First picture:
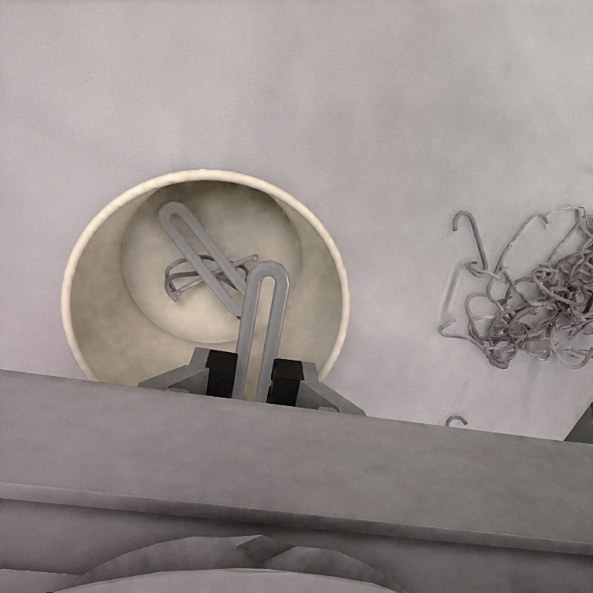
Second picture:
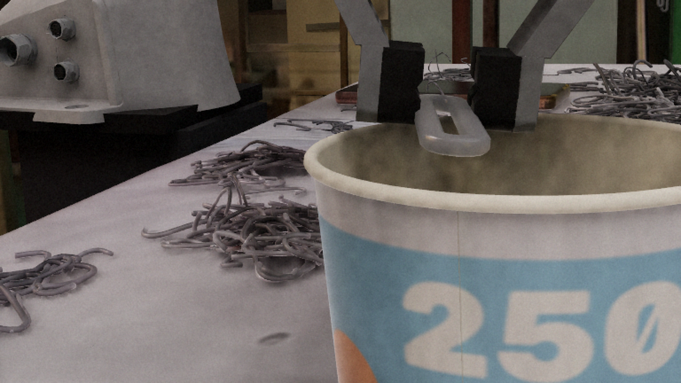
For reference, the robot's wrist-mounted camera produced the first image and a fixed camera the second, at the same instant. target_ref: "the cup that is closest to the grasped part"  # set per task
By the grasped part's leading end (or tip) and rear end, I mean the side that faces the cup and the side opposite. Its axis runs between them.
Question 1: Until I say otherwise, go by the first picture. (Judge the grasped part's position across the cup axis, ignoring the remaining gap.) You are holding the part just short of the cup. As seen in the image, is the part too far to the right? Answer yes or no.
Yes
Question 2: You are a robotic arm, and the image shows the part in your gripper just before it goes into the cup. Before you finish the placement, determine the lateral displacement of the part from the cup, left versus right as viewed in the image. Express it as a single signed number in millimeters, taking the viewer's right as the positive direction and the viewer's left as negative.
+14.5 mm
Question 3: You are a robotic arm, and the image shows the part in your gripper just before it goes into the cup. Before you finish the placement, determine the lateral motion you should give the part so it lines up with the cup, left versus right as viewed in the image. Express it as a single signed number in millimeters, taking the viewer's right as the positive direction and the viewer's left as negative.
-14.5 mm
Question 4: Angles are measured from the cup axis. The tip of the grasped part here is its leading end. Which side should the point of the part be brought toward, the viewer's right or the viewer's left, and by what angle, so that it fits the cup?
The viewer's left, 5.4°
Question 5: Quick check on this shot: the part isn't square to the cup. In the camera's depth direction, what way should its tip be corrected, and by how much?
Toward the camera, 1.8°
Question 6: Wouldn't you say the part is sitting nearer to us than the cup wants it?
No
